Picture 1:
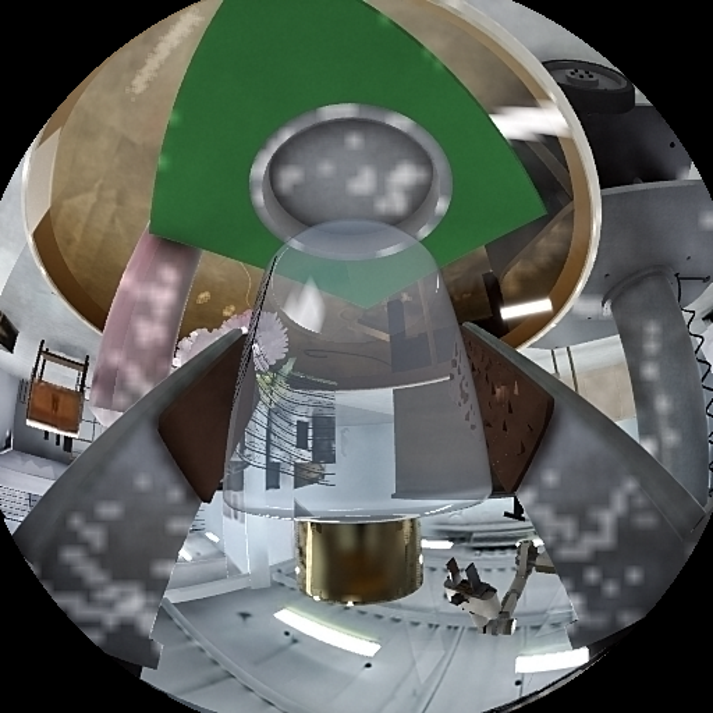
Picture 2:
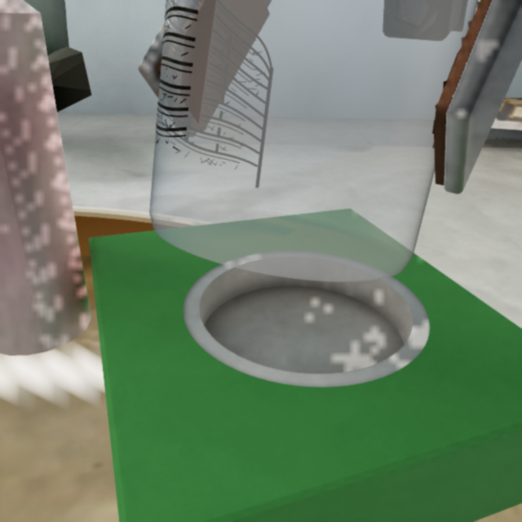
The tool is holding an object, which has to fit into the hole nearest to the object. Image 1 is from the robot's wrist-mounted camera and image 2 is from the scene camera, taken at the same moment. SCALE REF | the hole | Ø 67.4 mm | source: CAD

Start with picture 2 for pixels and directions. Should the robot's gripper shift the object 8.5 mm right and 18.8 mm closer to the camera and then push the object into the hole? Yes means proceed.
No. That move goes the wrong way. Tilt the object's tail end 6 degrees left and 10 degrees closer to the camera, pivoting on its leading end. Shift the object 8.5 mm right and 18.8 mm farther from the camera. Then push it straight in.
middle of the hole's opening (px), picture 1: (350, 198)
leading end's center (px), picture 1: (352, 292)
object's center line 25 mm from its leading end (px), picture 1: (353, 348)
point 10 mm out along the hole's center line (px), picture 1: (350, 214)
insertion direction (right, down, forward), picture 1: [-0.01, -0.94, 0.33]
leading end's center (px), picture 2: (279, 239)
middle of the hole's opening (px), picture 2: (304, 303)
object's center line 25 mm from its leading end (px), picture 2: (295, 141)
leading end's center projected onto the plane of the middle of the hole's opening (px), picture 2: (274, 336)
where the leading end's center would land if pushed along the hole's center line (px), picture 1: (352, 234)
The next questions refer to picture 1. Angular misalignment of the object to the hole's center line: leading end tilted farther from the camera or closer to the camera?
farther
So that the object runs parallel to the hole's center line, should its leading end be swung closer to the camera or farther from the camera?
closer
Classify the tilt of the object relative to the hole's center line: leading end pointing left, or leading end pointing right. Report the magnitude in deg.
1 degree left
